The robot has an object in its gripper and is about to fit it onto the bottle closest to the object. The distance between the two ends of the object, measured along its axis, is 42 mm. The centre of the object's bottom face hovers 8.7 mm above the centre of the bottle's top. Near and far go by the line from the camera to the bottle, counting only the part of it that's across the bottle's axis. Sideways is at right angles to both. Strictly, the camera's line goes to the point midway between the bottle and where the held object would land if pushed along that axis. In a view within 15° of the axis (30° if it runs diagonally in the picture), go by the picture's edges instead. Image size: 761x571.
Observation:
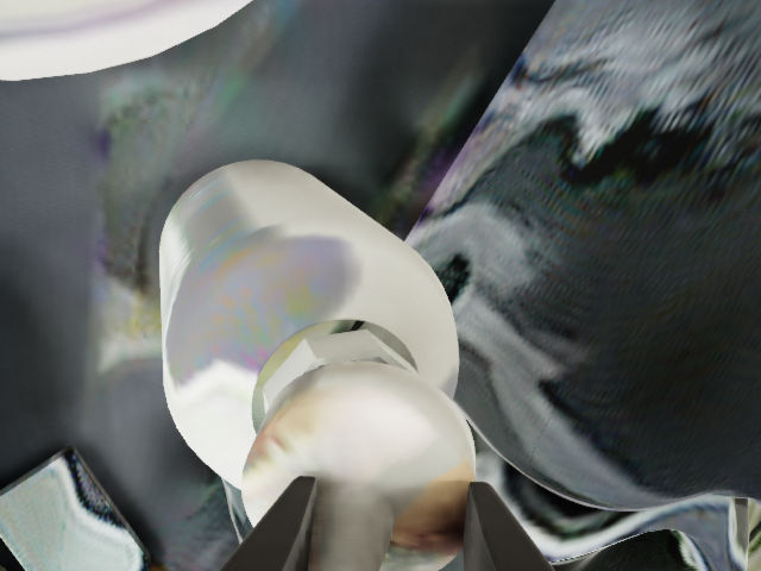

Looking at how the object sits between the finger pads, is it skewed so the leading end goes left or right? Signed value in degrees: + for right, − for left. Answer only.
5
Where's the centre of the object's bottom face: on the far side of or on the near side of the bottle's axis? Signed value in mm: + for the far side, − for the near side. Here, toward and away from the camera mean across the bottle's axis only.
-0.1
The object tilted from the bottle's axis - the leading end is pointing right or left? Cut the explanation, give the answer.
Right
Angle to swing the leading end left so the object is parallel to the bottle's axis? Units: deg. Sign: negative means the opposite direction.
25
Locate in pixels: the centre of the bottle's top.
(353, 427)
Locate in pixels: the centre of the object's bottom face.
(367, 450)
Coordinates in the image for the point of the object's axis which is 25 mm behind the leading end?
(344, 563)
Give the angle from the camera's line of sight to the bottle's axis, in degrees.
33 degrees
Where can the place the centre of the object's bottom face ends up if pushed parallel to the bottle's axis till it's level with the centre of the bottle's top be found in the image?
(353, 426)
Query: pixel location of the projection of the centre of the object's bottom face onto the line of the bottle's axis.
(366, 451)
